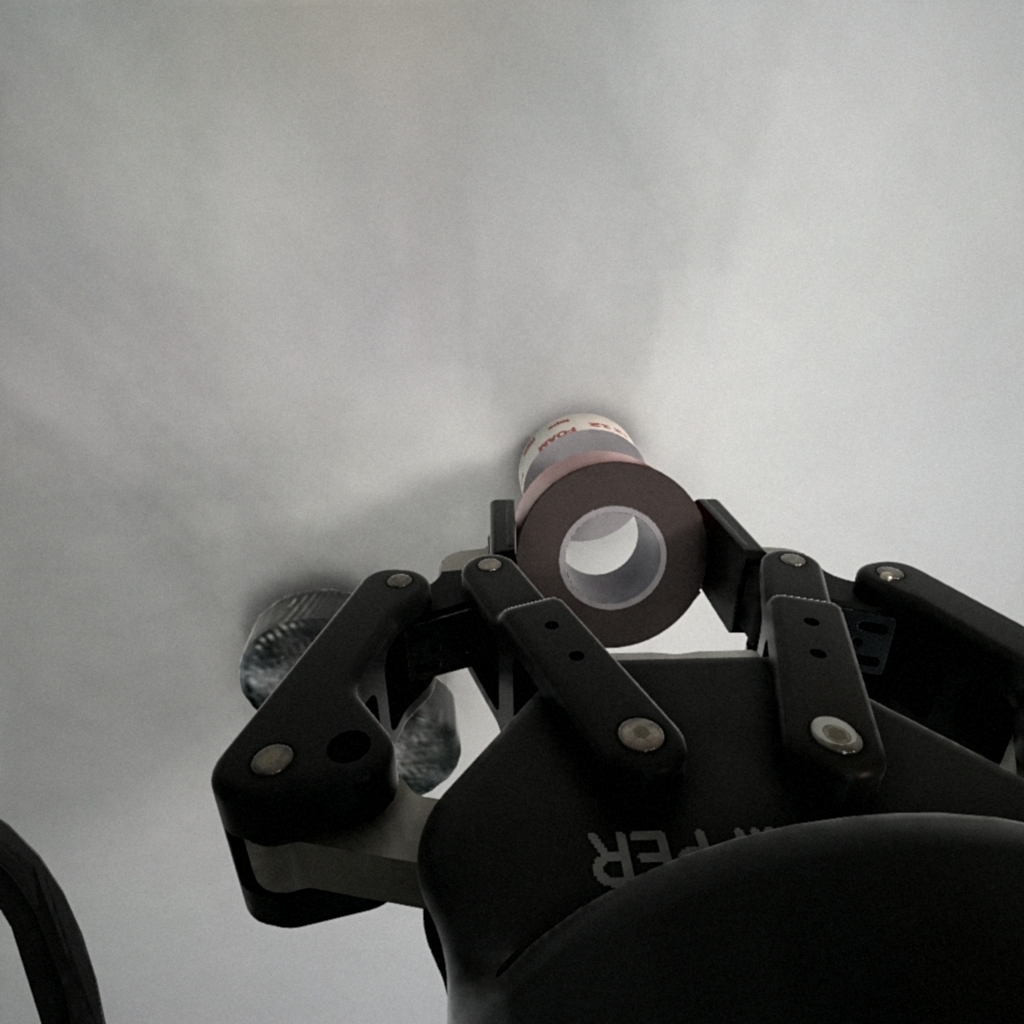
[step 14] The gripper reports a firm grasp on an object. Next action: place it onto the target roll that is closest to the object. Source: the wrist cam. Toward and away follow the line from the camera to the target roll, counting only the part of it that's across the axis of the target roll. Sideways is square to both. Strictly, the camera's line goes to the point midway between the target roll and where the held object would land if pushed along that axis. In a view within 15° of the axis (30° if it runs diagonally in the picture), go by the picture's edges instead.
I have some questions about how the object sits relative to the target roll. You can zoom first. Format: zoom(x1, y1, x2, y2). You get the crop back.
zoom(450, 370, 730, 650)
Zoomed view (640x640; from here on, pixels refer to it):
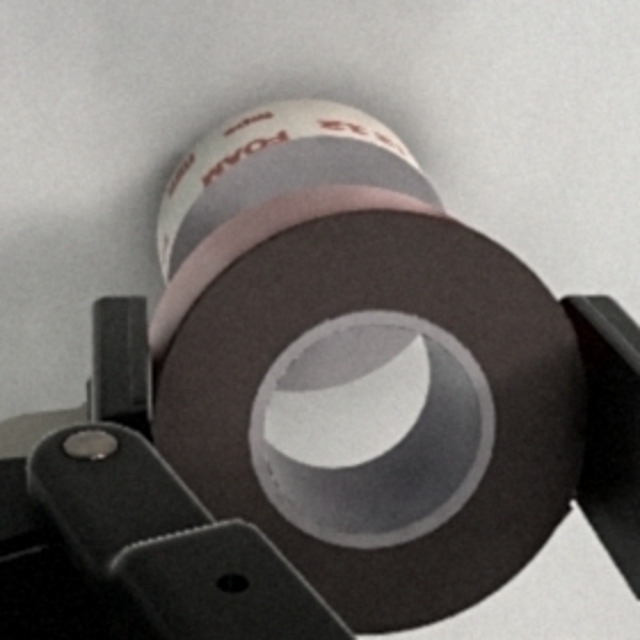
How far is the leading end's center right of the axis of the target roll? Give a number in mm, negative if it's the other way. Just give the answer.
-3
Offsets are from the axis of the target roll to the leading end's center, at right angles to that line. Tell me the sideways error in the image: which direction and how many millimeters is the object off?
Left, 3 mm
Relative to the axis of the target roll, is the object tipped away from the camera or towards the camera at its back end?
towards
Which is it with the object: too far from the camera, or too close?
Too close to the camera, 3 mm.
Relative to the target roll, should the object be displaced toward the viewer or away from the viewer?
Away from the viewer
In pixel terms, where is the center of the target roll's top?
(310, 270)
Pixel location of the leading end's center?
(337, 378)
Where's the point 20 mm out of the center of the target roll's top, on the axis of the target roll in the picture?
(338, 333)
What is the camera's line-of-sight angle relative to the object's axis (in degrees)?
17
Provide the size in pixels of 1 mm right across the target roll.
6.3
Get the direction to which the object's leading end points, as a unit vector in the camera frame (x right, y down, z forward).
[-0.03, -0.21, 0.98]
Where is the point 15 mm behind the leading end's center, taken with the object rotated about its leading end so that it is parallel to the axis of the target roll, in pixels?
(363, 441)
